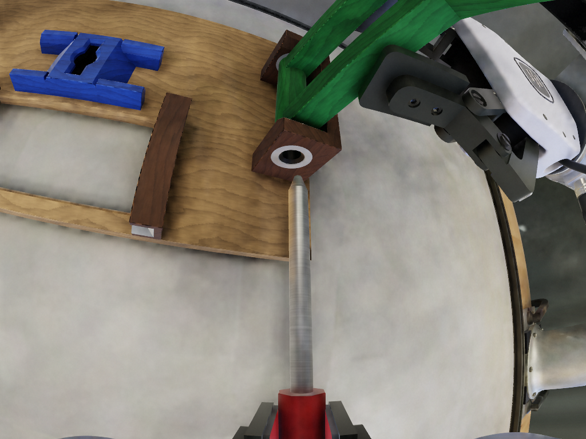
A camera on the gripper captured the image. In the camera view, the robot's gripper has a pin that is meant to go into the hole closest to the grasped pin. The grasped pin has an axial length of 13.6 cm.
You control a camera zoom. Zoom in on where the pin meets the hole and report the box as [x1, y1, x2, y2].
[230, 120, 360, 250]
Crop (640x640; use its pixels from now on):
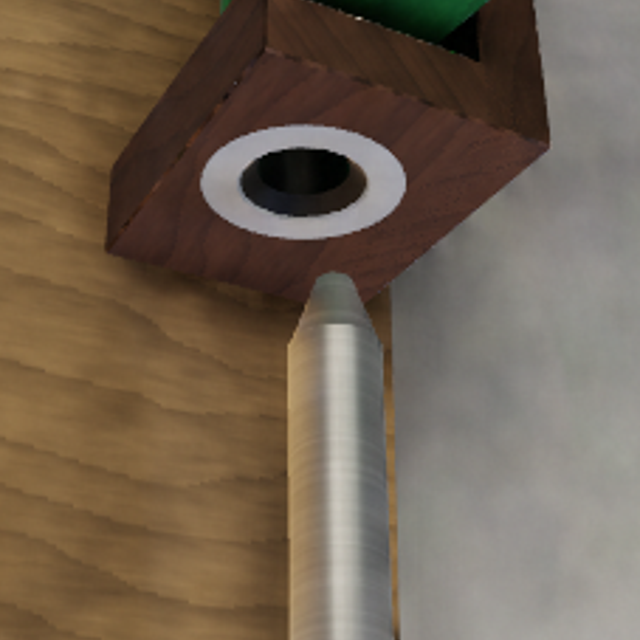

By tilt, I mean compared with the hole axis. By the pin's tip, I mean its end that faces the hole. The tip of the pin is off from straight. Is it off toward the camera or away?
away

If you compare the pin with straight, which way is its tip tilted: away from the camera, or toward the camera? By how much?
Away from the camera, 4 degrees

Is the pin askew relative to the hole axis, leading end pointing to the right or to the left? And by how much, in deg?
1 deg left
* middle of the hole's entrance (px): (303, 183)
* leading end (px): (333, 280)
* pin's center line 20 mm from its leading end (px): (337, 463)
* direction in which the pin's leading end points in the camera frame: [-0.01, -0.91, 0.41]
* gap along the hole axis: 11.5 mm
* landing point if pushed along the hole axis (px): (332, 183)
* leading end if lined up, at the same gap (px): (303, 280)
